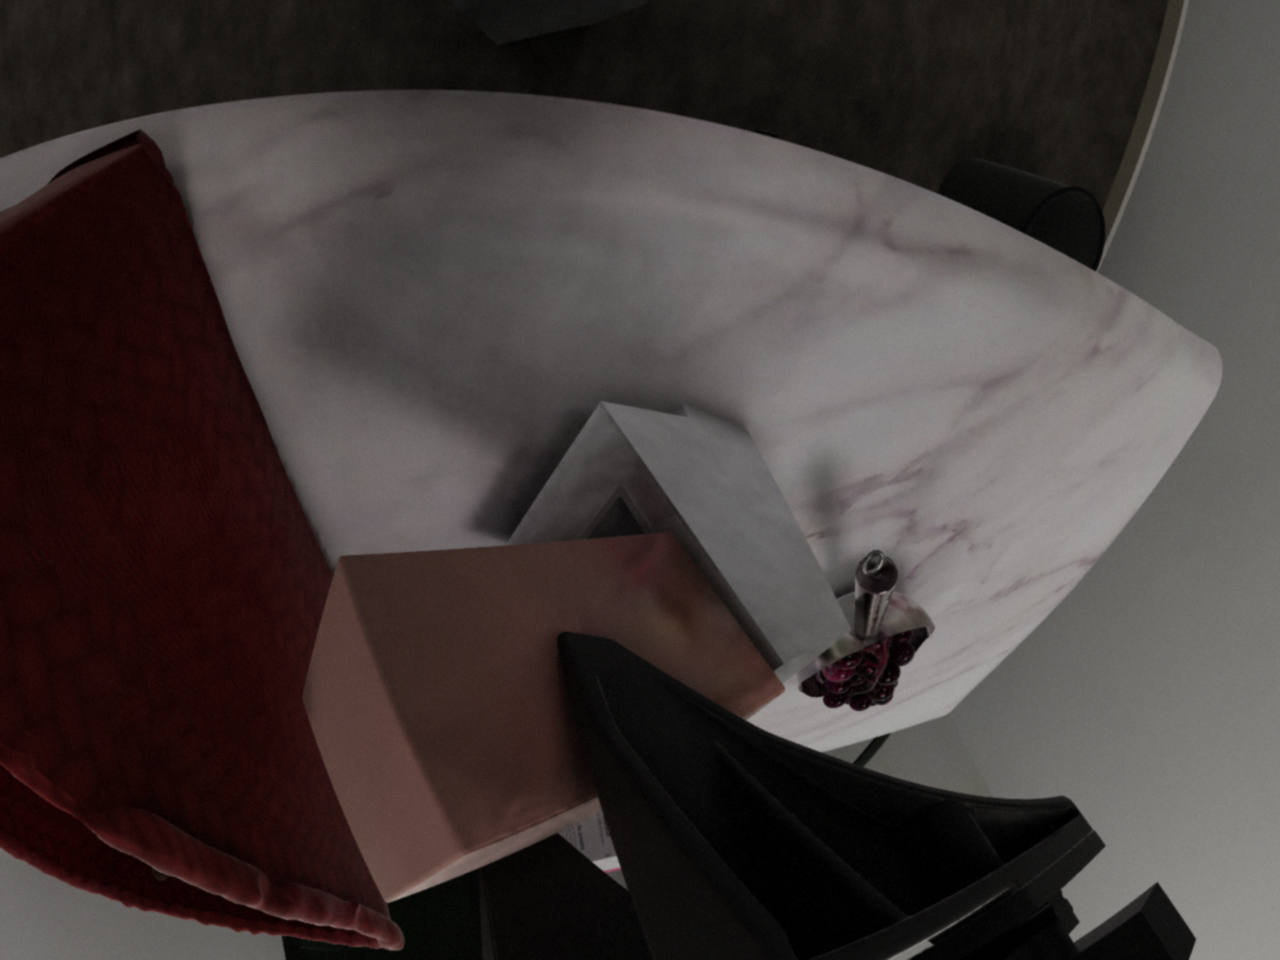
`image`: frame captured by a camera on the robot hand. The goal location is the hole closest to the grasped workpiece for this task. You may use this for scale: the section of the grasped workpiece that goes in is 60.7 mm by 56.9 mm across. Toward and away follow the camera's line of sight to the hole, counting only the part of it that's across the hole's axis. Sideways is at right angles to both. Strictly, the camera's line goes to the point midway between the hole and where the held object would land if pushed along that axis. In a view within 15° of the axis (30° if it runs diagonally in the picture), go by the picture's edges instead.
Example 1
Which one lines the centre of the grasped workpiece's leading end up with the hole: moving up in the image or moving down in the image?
Up
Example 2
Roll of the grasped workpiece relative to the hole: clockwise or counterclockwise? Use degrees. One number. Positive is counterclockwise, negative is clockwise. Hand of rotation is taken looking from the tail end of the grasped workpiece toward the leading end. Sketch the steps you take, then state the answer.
Across its leading end, its midline runs from (619, 592) to (718, 740)
Matched to the hole, that would run from (619, 591) to (717, 741)
So it's rolled about 1° counterclockwise
Answer: 1
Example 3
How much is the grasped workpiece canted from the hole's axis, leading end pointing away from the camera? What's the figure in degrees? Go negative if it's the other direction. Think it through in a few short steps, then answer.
Leading end at (666, 664)
50 mm back along its center line: (537, 708)
If it were straight, that would be at (534, 702)
The difference has a component of 2.1 px towards the camera
At about 2.26 px/mm, that's 2.1 / 2.26 = 0.9 mm
Its tail end leans asin(0.9 / 50) = 1° that way, so its leading end points away from the camera
Answer: 1
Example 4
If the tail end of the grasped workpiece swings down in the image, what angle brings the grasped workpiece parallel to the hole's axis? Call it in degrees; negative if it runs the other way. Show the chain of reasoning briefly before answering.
Leading end at (666, 664)
50 mm back along its center line: (537, 708)
If it were straight, that would be at (534, 702)
The difference has a component of 6.1 px down in the image
At about 4.0 px/mm, that's 6.1 / 4.0 = 1.5 mm
Its tail end leans asin(1.5 / 50) = 2° that way, so its leading end points up in the image
Answer: -2
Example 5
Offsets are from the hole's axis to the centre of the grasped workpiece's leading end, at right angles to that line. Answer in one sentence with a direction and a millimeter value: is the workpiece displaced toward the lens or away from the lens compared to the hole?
It is displaced 19.7 mm toward the lens.
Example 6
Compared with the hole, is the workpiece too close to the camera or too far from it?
Too close
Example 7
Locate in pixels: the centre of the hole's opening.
(612, 622)
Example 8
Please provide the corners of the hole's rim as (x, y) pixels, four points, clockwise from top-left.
(620, 495), (717, 644), (606, 735), (536, 603)
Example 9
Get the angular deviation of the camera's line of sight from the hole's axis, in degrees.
47°
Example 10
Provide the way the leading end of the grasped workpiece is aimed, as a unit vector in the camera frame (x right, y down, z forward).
[0.66, 0.01, 0.75]
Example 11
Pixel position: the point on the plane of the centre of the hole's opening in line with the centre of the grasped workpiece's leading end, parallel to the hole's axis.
(668, 663)
